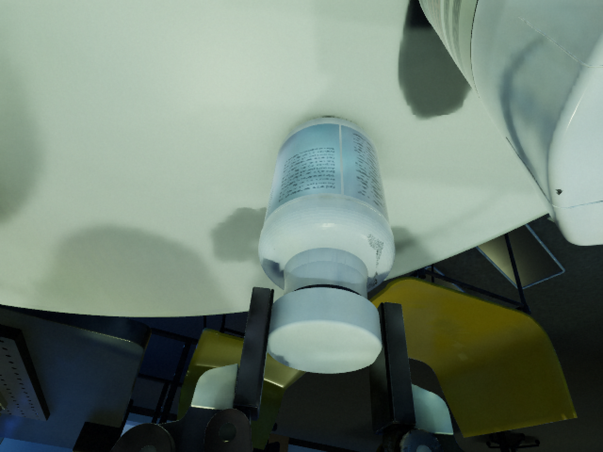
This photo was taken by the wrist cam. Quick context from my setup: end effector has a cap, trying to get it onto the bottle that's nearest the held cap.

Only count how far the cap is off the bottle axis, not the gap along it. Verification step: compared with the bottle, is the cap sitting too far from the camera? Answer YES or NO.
YES
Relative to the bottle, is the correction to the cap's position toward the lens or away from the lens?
Toward the lens
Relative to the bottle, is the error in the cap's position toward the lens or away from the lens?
Away from the lens
